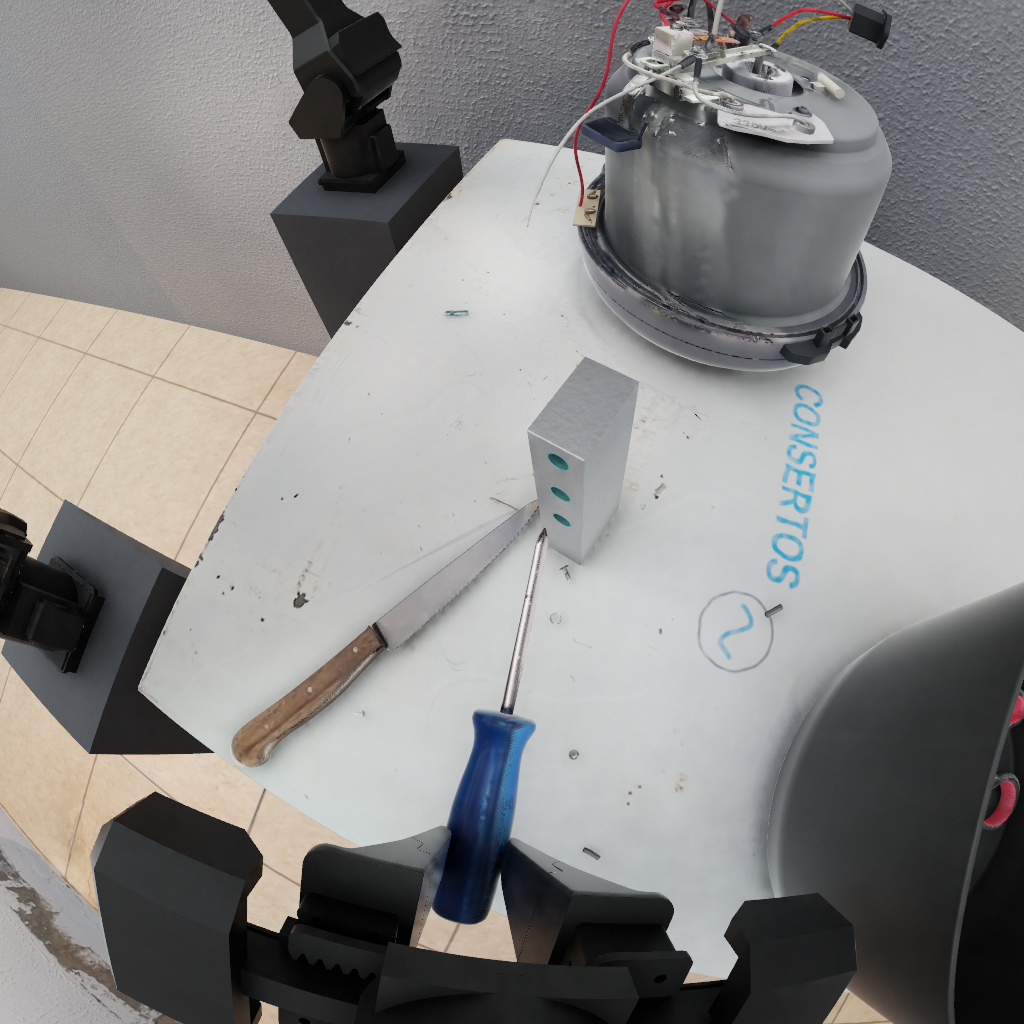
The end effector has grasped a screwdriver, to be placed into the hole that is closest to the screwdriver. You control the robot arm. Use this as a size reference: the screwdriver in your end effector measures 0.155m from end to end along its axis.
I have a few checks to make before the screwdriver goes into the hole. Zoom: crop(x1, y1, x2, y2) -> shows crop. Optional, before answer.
crop(480, 470, 610, 600)
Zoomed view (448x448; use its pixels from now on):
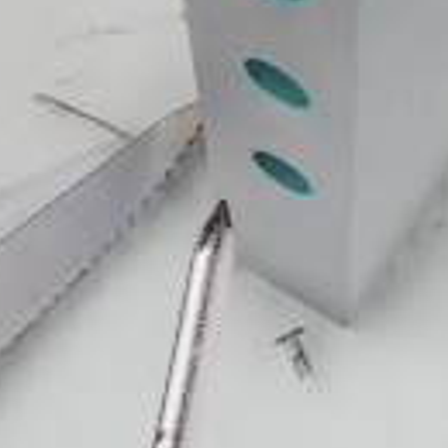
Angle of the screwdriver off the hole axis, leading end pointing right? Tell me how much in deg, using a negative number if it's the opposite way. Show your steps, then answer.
Leading end at (224, 201)
20 mm back along its center line: (187, 378)
If it were straight, that would be at (120, 347)
The difference has a component of 72.9 px right
At about 9.35 px/mm, that's 72.9 / 9.35 = 7.8 mm
Its back end leans asin(7.8 / 20) = 23° that way, so its leading end points left
Answer: -23
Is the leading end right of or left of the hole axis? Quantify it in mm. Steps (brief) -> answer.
Leading end at (224, 201), hole at (276, 83)
Gap along the axis ≈ 14.8 mm
Pushed straight in, it lands at (297, 97)
Its miss has a component of 25.0 px right
Scale that way ≈ 8.92 px/mm
Offset = 25.0 / 8.92 = 2.8 mm
Answer: 2.8 mm right
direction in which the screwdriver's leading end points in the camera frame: [0.21, -0.94, 0.27]
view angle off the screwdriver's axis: 75°
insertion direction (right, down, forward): [0.57, -0.77, 0.28]
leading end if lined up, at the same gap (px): (203, 186)
